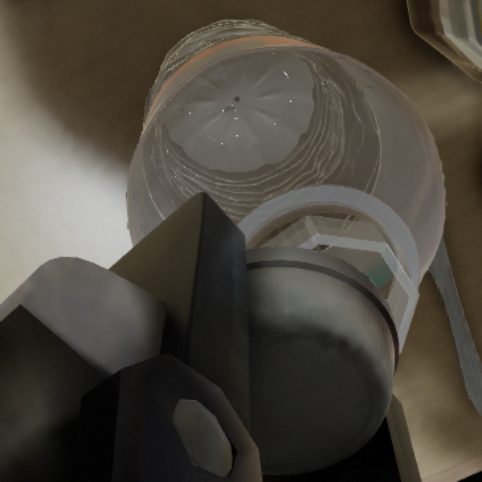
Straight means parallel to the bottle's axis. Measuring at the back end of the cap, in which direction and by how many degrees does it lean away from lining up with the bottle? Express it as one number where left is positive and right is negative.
+10°
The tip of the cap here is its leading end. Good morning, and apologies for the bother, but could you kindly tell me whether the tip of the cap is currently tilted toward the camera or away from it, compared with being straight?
Toward
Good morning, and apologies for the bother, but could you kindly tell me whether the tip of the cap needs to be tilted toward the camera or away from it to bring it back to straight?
Away
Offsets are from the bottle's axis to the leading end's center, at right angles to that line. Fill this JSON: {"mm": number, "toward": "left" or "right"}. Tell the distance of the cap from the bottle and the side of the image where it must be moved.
{"mm": 8.0, "toward": "right"}
